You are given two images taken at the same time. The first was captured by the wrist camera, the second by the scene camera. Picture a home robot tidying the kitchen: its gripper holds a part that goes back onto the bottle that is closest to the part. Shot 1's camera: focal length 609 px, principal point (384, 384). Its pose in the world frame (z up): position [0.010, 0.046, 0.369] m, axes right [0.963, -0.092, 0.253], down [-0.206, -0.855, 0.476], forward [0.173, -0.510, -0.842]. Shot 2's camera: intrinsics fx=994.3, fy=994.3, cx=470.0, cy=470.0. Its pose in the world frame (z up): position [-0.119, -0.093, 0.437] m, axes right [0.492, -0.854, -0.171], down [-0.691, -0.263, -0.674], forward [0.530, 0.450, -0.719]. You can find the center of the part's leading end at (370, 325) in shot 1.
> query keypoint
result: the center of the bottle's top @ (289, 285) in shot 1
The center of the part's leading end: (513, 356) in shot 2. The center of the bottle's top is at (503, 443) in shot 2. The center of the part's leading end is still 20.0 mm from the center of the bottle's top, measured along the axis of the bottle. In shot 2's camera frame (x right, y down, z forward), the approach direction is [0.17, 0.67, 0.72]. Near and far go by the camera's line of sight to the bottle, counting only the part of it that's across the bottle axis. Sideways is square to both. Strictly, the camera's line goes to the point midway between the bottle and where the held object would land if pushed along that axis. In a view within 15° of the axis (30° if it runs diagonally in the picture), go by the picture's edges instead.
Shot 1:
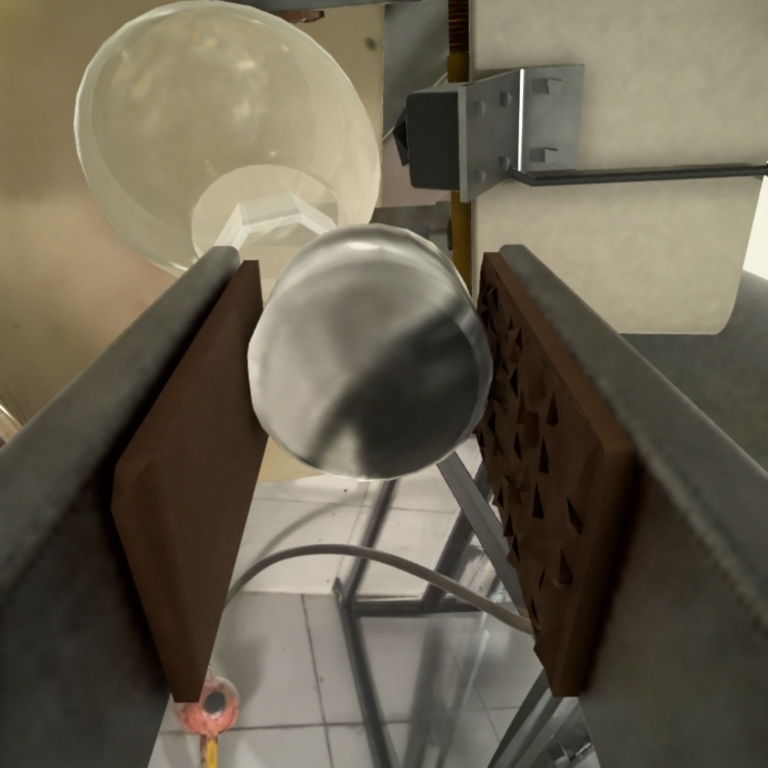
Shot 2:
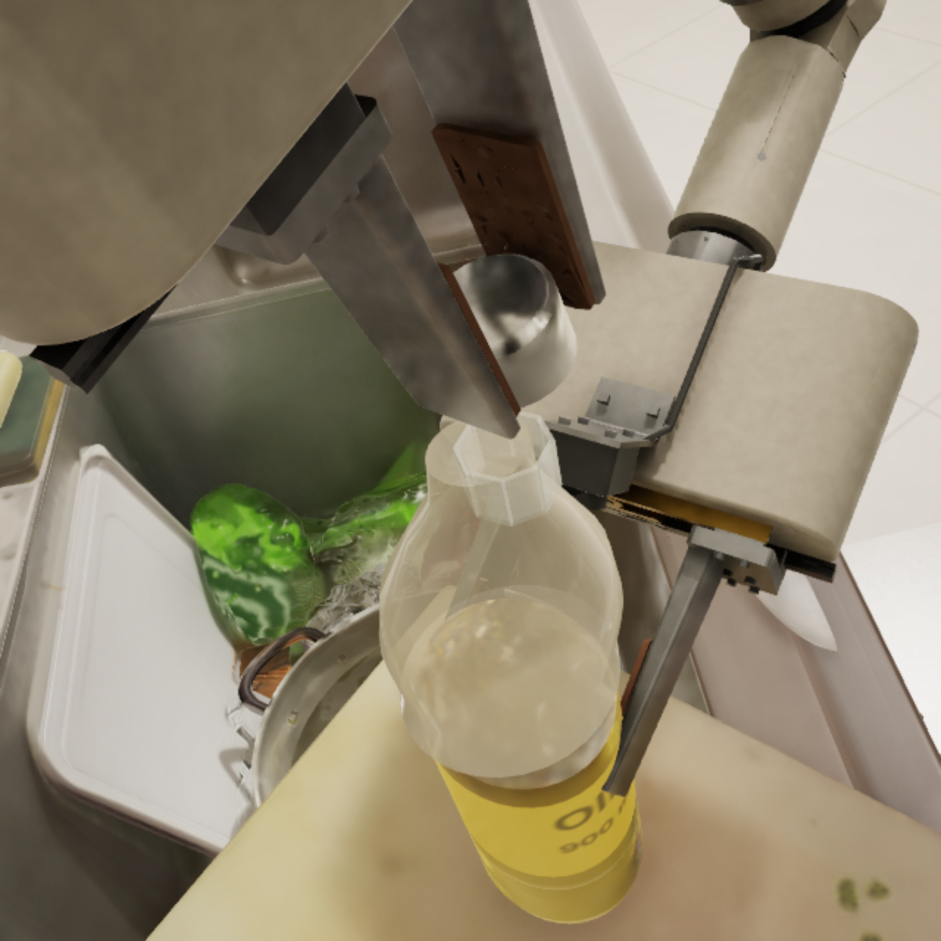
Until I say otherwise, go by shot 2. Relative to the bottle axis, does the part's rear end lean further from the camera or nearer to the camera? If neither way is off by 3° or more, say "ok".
nearer
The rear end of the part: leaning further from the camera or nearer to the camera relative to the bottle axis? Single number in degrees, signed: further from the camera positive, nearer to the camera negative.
-9
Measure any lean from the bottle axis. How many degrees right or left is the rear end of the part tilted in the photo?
10° left.
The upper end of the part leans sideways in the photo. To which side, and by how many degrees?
Left, 10°
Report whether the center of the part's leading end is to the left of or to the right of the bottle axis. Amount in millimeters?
right, 6.2 mm
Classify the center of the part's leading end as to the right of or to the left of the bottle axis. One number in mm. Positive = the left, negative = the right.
-6.2
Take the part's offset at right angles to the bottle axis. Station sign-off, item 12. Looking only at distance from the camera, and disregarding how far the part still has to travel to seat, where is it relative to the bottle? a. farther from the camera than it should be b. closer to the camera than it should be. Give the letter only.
a
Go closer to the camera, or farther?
Closer.
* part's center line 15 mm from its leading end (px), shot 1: (370, 370)
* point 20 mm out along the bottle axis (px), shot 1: (306, 332)
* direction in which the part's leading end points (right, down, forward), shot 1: [-0.02, -0.47, 0.88]
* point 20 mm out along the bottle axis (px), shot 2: (490, 382)
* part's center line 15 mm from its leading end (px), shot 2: (493, 315)
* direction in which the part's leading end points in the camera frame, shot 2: [0.32, 0.51, 0.80]
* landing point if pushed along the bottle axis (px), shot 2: (525, 418)
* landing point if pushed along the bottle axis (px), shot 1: (343, 280)
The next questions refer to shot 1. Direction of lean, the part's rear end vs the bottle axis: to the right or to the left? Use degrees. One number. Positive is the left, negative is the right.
12
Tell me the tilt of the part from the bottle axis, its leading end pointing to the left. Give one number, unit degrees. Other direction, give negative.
-12
